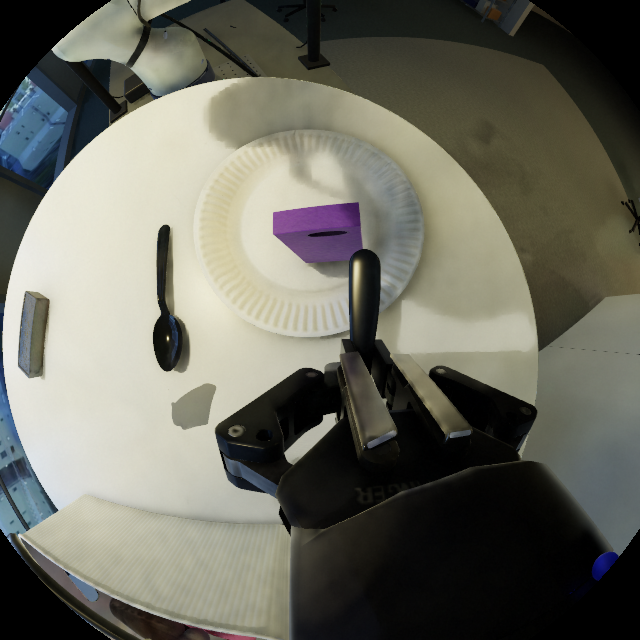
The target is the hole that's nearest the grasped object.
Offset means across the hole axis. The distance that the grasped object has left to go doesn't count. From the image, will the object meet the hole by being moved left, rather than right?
Yes
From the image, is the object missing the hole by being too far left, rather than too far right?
No
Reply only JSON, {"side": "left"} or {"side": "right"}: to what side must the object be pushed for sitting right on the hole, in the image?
{"side": "left"}
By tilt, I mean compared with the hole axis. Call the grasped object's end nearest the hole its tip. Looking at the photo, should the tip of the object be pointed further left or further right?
It should be pointed further left.
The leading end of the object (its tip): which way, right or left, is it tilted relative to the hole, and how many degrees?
Right, 4°
